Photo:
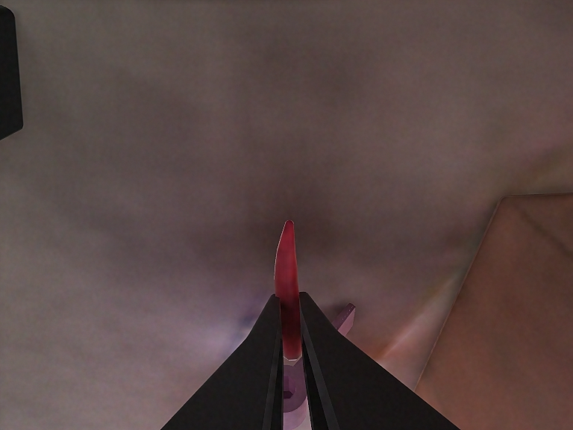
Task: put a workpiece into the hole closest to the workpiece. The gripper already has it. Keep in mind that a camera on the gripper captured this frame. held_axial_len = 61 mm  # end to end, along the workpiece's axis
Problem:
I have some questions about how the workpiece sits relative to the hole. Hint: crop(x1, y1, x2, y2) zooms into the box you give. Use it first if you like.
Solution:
crop(220, 270, 380, 430)
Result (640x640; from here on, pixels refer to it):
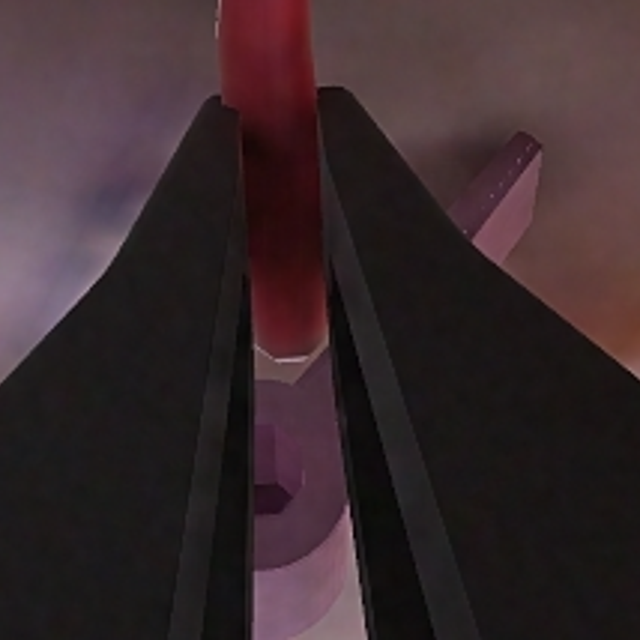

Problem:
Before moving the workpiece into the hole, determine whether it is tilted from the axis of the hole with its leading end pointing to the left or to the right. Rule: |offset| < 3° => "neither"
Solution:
neither

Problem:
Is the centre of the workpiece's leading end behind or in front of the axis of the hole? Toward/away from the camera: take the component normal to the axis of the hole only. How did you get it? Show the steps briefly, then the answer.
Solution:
Leading end at (290, 347), hole at (259, 468)
Gap along the axis ≈ 31.1 mm
Pushed straight in, it lands at (295, 494)
Its miss has a component of 27.8 px toward the viewer
Scale that way ≈ 9.05 px/mm
Offset = 27.8 / 9.05 = 3.1 mm
Answer: in front

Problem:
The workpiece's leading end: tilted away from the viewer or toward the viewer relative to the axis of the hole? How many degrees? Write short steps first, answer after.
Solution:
If it were straight, the workpiece would be seen about 29° from end-on
It's seen about 41° from end-on
Its back end leans 41 - 29 = 12° away from the viewer, so its leading end points toward the viewer
Answer: toward, 12°

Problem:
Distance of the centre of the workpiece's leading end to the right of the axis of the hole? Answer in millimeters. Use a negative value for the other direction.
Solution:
4.1

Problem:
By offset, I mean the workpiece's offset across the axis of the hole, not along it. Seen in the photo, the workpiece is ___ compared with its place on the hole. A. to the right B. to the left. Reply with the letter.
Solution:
A
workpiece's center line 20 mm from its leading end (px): (280, 193)
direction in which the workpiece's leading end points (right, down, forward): [0.05, 0.91, 0.40]
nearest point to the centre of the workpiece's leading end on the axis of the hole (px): (248, 321)
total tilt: 12°
